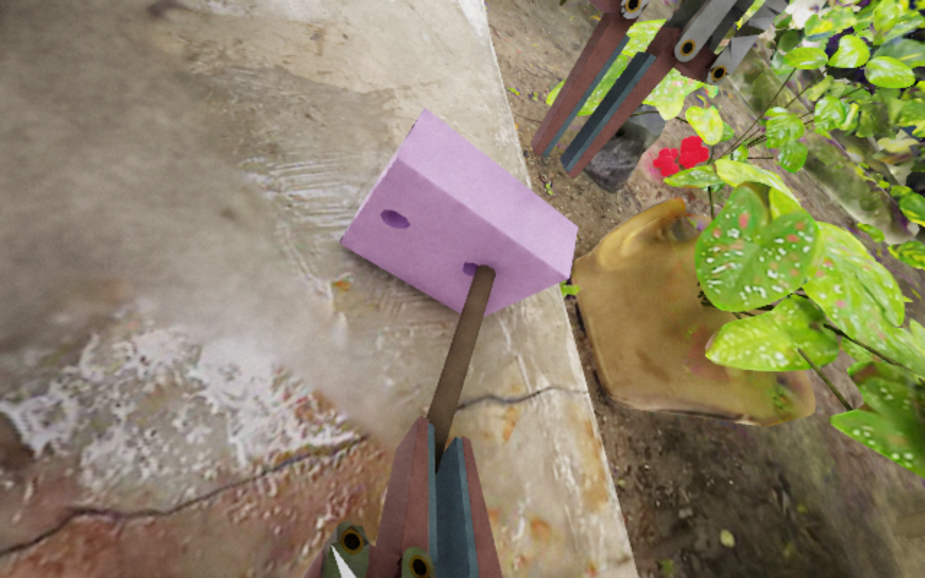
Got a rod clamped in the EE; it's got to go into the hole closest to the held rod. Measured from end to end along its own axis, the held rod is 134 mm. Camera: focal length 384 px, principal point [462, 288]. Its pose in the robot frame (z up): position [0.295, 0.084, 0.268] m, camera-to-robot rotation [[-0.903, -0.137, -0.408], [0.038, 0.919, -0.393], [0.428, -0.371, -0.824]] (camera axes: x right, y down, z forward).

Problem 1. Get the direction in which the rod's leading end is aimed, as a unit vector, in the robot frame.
[-0.39, -0.91, -0.12]
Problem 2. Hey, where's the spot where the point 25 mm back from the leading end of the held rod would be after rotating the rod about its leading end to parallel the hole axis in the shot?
[475, 305]
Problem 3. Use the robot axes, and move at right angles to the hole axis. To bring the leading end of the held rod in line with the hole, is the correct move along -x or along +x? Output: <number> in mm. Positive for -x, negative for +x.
-4.9
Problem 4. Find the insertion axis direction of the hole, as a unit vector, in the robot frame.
[-0.35, -0.94, 0.00]
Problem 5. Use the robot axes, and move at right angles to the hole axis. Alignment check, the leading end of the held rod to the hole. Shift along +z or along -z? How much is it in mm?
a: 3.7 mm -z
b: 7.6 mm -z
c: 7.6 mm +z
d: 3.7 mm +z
b
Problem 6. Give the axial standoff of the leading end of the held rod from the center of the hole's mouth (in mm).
1.3
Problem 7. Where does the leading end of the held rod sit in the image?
[486, 271]
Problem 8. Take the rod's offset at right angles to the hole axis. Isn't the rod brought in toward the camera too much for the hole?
Yes
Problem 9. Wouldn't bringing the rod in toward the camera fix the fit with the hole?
No
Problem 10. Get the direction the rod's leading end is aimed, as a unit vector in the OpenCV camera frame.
[0.26, -0.74, 0.62]
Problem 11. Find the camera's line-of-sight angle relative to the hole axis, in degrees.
56
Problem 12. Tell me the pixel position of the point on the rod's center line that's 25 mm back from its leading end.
[476, 302]
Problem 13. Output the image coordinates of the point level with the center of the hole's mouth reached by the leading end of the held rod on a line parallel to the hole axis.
[486, 269]
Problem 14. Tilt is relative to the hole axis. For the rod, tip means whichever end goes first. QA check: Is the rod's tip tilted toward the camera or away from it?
The tip is tilted 7° away from the camera.
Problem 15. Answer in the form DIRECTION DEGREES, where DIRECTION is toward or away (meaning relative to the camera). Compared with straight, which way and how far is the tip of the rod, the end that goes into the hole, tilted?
away 7
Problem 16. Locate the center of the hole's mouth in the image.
[473, 270]
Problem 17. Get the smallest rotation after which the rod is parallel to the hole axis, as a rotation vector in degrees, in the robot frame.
[-7, 2, 3]
